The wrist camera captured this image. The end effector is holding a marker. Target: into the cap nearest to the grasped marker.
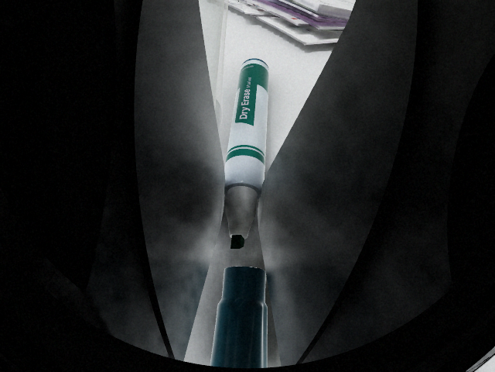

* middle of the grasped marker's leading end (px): (236, 250)
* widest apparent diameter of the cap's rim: 37 px
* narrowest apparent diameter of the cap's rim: 7 px
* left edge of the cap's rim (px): (226, 269)
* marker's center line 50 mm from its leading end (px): (246, 142)
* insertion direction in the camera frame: [-0.06, 0.84, -0.54]
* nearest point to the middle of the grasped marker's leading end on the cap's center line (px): (246, 250)
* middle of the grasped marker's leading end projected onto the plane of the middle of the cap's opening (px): (234, 270)

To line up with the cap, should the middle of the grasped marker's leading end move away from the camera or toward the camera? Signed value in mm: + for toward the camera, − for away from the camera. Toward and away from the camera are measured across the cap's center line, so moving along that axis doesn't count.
0

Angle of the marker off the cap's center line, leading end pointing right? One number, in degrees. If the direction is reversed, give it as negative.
-1

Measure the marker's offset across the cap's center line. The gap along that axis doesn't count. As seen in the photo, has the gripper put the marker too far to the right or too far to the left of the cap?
It has put it too far to the left.

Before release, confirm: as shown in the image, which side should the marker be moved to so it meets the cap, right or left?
Right
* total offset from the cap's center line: 3 mm
